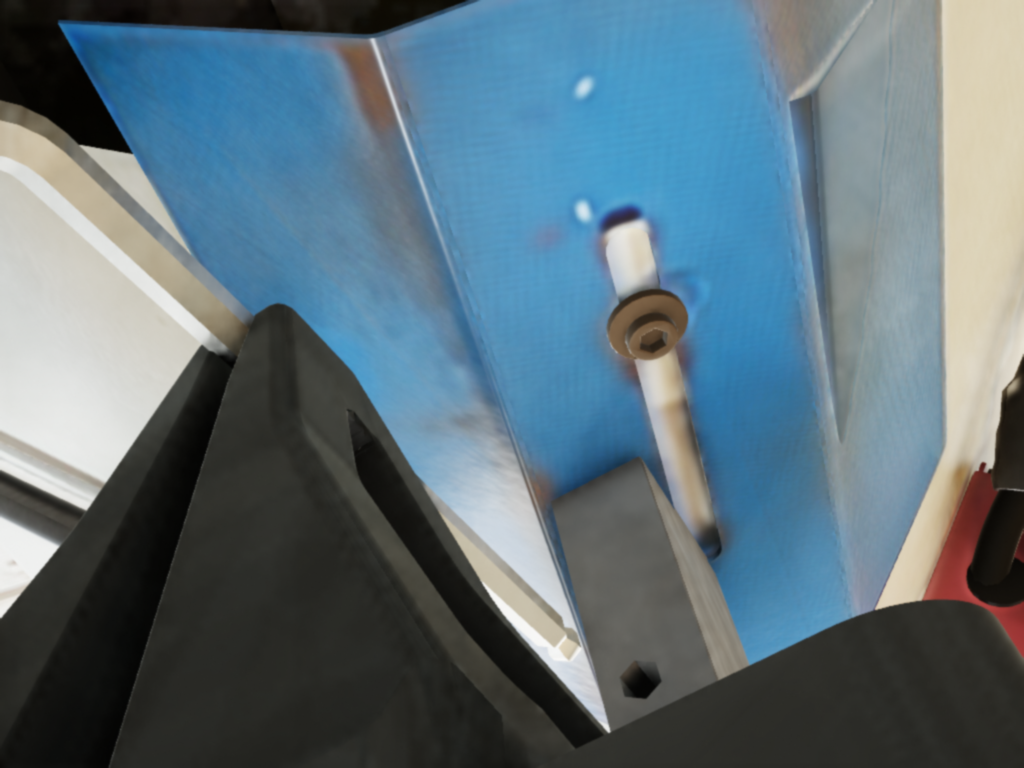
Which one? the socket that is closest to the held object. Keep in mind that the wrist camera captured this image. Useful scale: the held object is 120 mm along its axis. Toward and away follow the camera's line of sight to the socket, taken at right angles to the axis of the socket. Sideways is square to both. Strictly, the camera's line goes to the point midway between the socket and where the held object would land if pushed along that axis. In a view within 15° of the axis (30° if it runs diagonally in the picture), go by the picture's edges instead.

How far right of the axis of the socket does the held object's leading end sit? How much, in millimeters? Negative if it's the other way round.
-5
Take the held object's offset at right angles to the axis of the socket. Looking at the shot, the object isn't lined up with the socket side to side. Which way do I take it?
Right
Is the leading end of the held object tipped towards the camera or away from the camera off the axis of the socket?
Away
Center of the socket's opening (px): (640, 679)
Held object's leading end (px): (569, 650)
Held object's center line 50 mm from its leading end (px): (407, 498)
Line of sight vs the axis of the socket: 33°
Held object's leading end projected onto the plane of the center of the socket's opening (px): (605, 689)
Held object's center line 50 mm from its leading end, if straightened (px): (409, 472)
